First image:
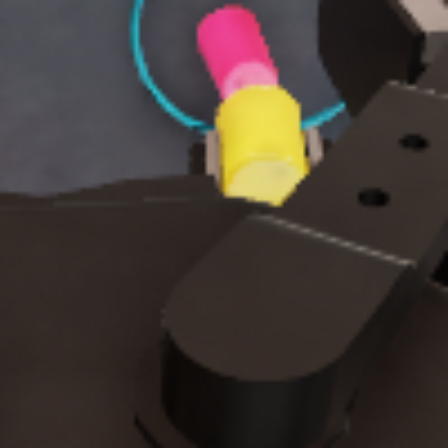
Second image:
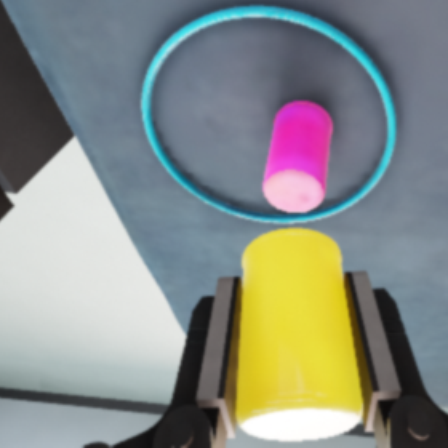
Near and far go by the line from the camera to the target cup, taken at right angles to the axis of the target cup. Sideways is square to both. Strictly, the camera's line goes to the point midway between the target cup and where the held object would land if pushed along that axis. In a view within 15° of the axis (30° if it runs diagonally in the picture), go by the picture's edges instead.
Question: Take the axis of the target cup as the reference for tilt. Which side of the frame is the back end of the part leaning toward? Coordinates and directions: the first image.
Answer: Left
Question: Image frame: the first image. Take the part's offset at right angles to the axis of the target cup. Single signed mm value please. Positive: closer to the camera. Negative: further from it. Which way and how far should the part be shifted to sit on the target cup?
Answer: -3
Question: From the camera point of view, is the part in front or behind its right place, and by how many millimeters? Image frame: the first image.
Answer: In front, 3 mm
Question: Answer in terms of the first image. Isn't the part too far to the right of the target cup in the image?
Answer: No
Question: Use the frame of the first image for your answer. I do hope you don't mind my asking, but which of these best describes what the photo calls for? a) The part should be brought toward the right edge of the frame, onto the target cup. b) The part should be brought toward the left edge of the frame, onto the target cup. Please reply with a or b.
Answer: a
